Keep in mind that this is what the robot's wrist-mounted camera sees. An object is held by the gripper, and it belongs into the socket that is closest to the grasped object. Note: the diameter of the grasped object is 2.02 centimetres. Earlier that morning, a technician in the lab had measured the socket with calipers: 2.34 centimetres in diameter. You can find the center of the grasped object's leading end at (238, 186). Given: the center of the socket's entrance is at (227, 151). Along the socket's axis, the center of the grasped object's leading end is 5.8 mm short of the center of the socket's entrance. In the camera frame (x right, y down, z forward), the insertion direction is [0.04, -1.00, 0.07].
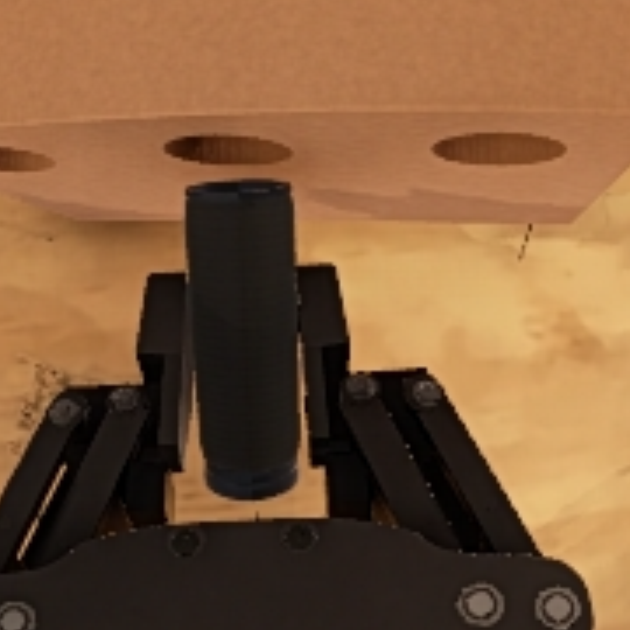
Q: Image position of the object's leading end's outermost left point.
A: (183, 188)
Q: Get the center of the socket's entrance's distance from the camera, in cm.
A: 14.0 cm
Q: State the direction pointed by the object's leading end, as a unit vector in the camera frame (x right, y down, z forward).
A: [-0.05, -0.97, -0.24]
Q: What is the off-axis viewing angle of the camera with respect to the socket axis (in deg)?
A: 77
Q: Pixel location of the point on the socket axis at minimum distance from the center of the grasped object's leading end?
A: (226, 183)
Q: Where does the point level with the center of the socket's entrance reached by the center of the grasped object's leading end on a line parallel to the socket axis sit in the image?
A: (239, 154)
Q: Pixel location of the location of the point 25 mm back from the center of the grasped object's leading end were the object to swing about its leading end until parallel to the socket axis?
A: (232, 324)
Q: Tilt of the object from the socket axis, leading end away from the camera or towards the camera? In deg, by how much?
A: 18 degrees towards
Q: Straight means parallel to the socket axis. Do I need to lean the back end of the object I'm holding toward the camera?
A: Yes.
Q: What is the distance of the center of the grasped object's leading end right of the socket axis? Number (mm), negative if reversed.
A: 2.1
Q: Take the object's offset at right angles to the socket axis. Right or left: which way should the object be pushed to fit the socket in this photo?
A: It should be pushed to the left.
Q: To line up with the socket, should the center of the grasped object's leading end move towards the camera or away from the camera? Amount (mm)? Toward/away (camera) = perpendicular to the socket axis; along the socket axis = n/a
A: Can't tell exactly from this view: probably between 12.0 mm towards and 0.0 mm. A closer look or another angle would help.
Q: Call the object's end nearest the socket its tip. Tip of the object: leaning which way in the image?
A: Left
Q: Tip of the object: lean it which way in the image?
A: Right
